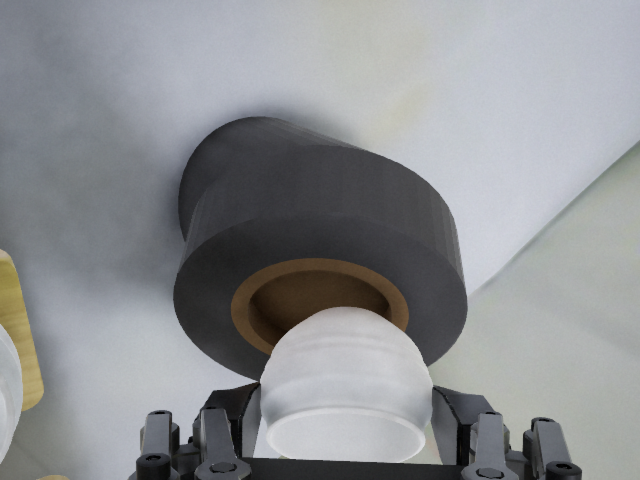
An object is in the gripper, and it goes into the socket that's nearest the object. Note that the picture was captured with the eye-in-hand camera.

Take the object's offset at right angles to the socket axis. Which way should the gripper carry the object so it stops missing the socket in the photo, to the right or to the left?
It should carry it to the left.
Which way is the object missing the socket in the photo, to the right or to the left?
It's missing it to the right.
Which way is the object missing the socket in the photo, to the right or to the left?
It's missing it to the right.
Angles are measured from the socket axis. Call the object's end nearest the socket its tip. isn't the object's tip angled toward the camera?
yes
